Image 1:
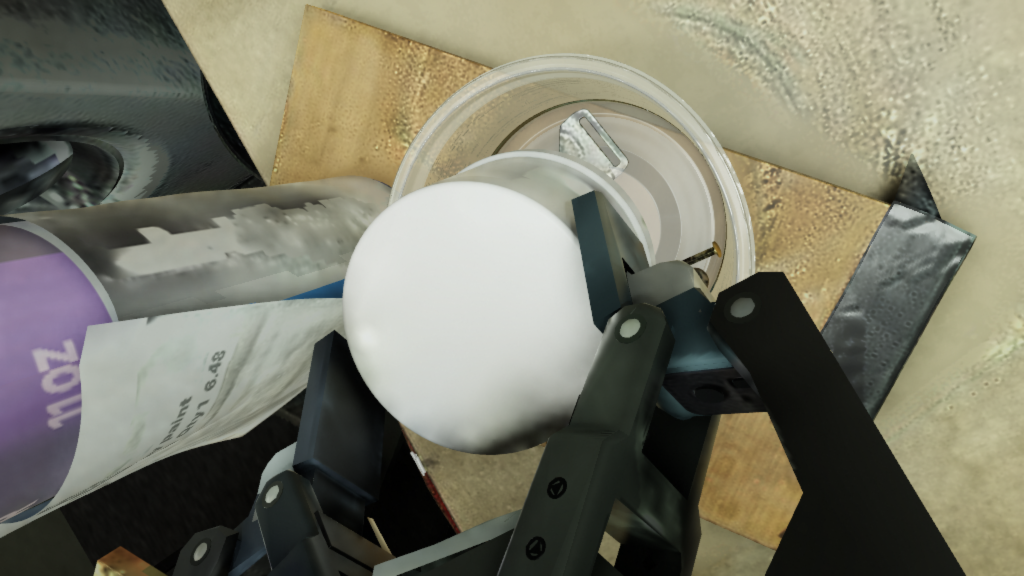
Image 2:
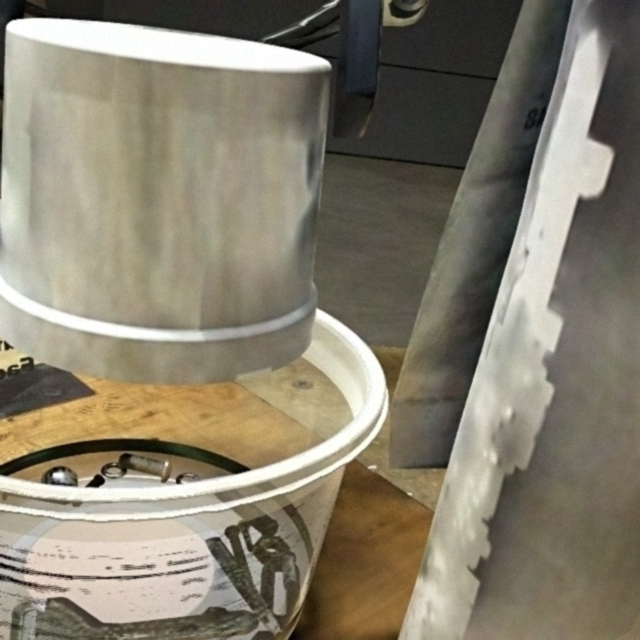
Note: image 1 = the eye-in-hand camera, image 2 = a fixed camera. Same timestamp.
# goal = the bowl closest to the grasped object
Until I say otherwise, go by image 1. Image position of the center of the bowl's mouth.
[555, 254]
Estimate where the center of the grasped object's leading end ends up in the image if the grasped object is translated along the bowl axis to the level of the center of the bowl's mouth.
[543, 264]
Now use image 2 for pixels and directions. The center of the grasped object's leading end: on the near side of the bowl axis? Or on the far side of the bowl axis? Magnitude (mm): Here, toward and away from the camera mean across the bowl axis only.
0 mm
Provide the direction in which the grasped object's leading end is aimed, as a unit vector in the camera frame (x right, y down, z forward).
[-0.13, 0.92, 0.36]
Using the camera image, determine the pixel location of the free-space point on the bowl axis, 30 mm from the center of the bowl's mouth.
[140, 225]
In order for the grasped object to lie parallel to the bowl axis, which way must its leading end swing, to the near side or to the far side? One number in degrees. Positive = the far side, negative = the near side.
2.1
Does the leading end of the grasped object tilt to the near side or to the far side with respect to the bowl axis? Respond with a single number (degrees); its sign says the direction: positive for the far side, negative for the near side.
-2.1
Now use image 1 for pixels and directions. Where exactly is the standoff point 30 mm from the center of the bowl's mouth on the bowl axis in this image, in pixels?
[527, 272]
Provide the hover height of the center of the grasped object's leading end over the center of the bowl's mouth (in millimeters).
9 mm
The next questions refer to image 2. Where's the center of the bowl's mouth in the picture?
[133, 350]
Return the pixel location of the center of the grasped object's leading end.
[158, 314]
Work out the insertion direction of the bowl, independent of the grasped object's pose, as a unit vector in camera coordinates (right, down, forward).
[-0.13, 0.91, 0.40]
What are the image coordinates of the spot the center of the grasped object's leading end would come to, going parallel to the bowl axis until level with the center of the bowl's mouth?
[155, 350]
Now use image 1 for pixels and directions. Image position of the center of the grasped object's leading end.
[535, 269]
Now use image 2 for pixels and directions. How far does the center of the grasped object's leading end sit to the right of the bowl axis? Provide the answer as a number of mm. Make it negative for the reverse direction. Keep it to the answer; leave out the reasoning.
5
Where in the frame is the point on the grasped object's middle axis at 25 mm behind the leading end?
[165, 206]
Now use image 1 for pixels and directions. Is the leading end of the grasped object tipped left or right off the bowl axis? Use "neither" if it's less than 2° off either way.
neither
